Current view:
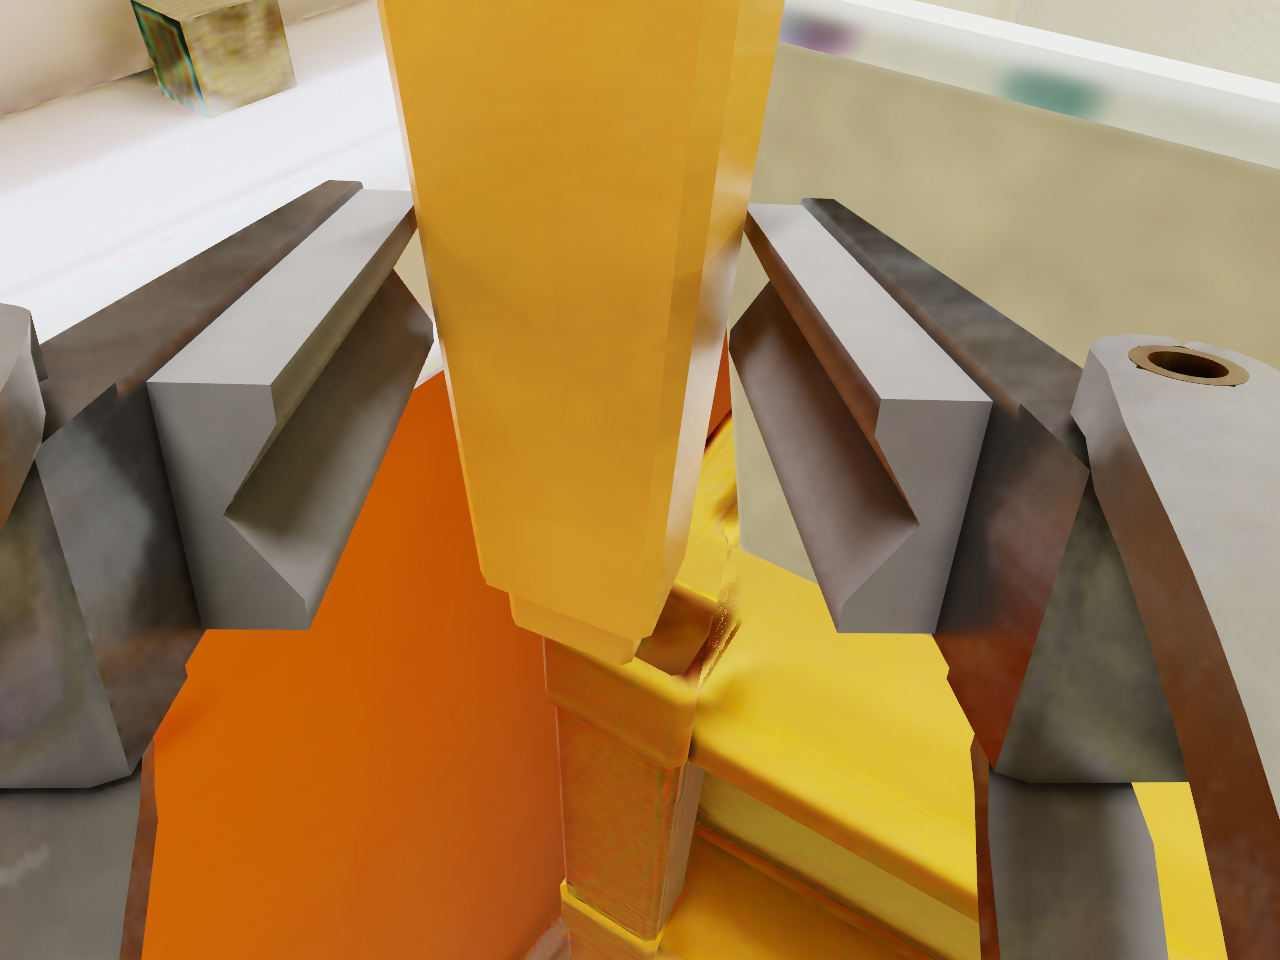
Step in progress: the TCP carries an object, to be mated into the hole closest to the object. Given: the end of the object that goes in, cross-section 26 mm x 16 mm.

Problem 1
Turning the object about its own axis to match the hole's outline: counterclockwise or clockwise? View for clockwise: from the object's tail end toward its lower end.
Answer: Clockwise
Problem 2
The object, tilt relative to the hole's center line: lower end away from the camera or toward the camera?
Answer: Away
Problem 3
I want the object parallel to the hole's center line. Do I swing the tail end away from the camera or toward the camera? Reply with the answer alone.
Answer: Away
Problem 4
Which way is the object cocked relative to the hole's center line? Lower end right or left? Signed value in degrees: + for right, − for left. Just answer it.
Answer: -0.6
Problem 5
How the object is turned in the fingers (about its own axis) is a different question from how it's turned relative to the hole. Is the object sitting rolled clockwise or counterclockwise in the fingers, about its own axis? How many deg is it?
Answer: Clockwise, 22.8°
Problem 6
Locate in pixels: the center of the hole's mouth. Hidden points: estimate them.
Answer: (642, 619)
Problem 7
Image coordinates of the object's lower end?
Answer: (583, 611)
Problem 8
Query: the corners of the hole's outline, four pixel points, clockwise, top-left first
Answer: (607, 563), (719, 619), (680, 681), (563, 620)
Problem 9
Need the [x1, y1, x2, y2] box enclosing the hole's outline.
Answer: [563, 563, 719, 681]
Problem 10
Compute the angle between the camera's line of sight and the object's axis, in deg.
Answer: 27.2°
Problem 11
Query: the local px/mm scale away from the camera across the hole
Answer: 4.0
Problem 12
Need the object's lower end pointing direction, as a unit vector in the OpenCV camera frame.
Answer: [-0.05, 0.58, 0.81]
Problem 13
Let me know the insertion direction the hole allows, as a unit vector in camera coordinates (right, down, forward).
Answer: [-0.04, 0.69, 0.72]
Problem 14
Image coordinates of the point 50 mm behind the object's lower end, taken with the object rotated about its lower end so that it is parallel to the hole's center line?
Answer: (583, 433)
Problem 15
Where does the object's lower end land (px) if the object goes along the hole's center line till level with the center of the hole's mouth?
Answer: (583, 619)
